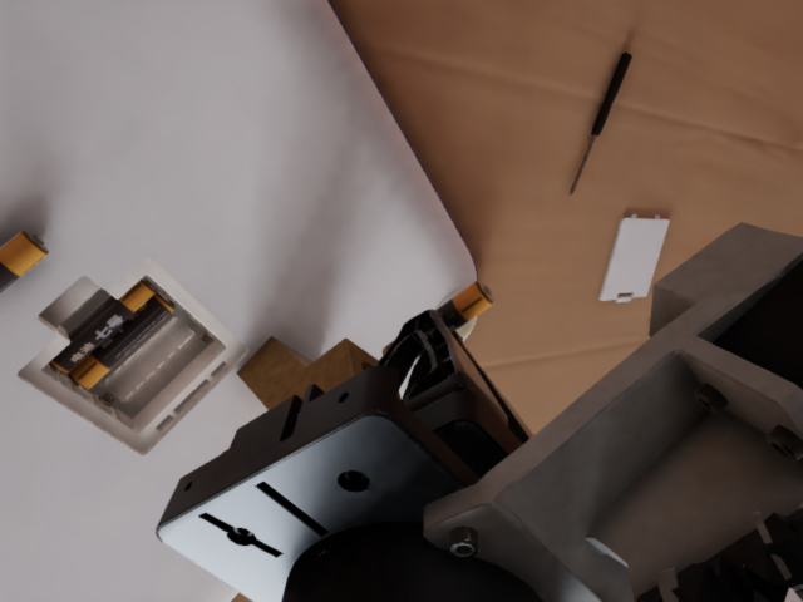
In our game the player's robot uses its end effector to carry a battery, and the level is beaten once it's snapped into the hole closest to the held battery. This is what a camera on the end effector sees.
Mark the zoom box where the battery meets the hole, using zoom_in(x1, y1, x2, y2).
zoom_in(330, 270, 510, 450)
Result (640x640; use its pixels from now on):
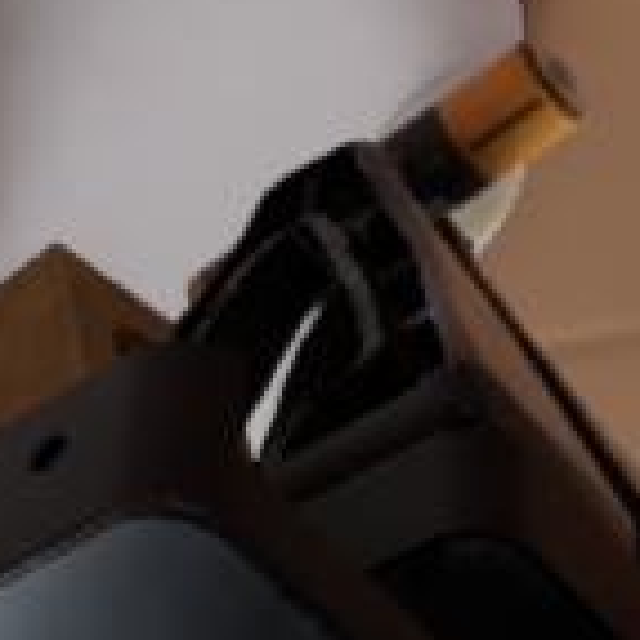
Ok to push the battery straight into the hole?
No. Shift the battery 2.9 mm to the far side. Then guide it straight in.
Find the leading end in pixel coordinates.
(215, 320)
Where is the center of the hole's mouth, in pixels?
(146, 367)
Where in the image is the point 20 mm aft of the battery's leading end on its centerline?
(367, 211)
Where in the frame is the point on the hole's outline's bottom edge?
(176, 408)
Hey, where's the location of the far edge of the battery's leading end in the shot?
(230, 309)
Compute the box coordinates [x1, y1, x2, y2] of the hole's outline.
[112, 325, 180, 410]
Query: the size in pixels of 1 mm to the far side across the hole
3.8
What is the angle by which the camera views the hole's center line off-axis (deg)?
67°
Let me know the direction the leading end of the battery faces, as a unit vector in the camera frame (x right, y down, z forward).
[-0.76, 0.57, 0.30]
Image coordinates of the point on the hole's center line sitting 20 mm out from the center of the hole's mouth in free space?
(292, 262)
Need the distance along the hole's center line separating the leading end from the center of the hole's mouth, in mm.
10.6 mm
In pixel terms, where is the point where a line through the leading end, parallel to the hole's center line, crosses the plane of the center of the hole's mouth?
(138, 375)
